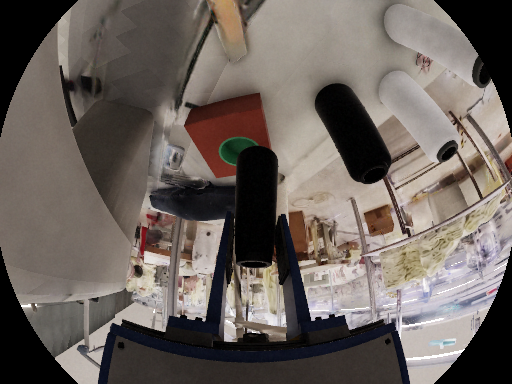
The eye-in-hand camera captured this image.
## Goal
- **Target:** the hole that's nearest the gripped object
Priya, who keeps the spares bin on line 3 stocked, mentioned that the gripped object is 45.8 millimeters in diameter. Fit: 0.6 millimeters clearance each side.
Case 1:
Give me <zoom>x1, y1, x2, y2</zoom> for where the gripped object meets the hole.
<zoom>140, 90, 350, 300</zoom>
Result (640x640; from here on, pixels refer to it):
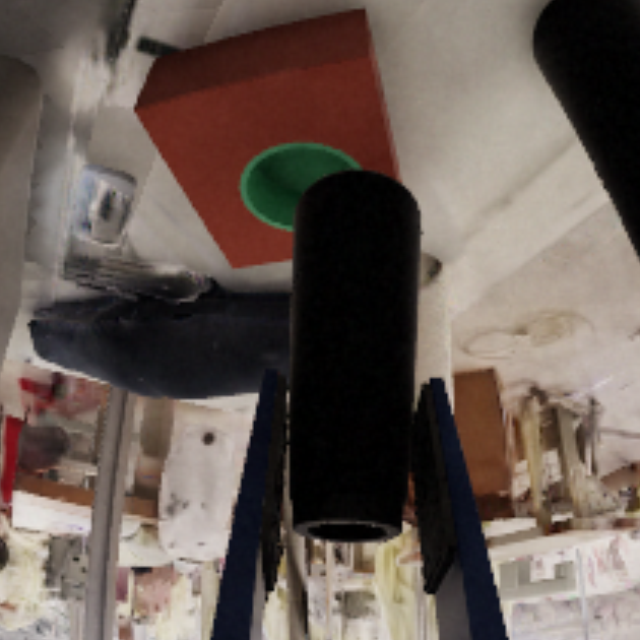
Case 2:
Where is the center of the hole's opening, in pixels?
(304, 191)
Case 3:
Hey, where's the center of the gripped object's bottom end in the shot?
(358, 212)
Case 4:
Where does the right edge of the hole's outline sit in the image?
(363, 191)
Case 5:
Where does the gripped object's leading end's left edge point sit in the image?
(299, 209)
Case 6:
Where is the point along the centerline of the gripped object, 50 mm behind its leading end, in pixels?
(353, 325)
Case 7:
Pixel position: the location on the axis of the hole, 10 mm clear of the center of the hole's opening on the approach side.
(303, 209)
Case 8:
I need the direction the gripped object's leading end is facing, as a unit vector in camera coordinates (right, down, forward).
[0.03, -0.81, 0.59]
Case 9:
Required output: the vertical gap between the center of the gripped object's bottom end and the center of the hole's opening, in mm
20.9 mm
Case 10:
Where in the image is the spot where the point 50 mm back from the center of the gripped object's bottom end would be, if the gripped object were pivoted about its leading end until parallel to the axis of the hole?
(362, 332)
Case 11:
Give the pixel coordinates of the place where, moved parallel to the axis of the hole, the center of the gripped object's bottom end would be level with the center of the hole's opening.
(356, 172)
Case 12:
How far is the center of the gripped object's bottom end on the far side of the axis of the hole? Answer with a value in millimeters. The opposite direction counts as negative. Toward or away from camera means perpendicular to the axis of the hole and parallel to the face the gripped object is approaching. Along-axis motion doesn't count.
-10.5
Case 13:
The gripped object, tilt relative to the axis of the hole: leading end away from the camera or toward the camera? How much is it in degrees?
away, 4 degrees
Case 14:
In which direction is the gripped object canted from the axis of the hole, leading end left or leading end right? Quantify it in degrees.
right, 3 degrees
